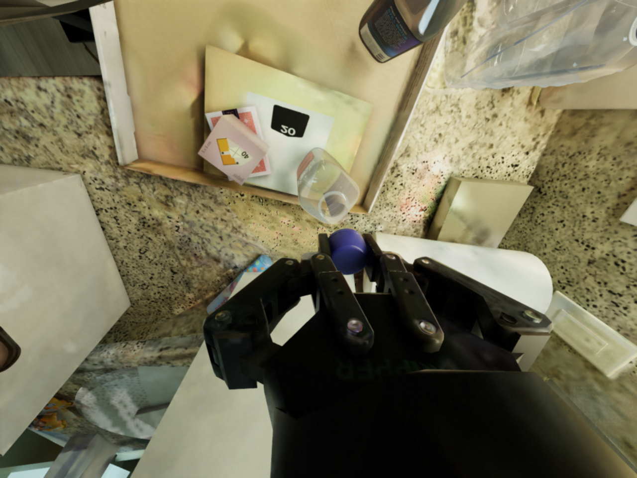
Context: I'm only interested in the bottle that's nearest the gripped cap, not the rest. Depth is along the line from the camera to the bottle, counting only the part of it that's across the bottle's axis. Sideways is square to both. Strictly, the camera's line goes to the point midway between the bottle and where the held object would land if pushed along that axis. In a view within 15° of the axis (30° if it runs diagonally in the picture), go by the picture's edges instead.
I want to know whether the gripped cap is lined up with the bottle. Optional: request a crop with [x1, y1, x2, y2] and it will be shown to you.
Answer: [280, 190, 380, 290]
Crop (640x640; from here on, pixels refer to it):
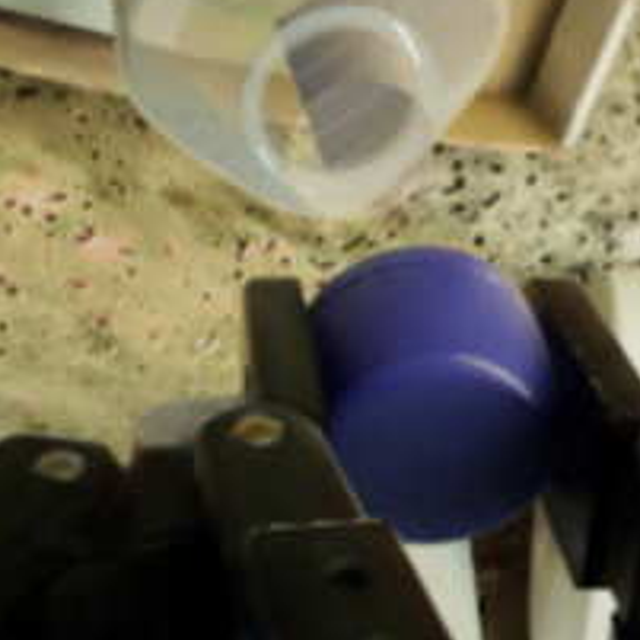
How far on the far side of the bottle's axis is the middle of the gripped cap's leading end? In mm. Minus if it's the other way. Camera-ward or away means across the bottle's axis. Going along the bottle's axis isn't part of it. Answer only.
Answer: 2
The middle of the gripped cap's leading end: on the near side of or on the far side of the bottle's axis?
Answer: far side
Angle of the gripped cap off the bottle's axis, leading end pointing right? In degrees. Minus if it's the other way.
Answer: 6
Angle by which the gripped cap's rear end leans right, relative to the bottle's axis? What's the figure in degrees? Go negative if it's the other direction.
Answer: -6
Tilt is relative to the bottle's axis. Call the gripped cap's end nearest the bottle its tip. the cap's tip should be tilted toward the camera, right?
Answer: no
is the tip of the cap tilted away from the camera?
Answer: no
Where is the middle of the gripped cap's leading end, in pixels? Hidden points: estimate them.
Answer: (411, 340)
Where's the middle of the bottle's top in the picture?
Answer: (360, 153)
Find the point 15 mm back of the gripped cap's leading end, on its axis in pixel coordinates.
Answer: (428, 421)
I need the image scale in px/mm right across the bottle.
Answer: 6.6
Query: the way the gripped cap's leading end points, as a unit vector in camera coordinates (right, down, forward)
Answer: [-0.02, -0.60, 0.80]
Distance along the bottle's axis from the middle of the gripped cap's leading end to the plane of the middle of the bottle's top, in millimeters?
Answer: 47 mm
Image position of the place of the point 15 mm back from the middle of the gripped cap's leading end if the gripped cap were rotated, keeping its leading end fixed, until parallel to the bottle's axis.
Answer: (439, 411)
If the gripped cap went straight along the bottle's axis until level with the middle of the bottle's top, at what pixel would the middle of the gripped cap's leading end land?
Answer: (347, 172)
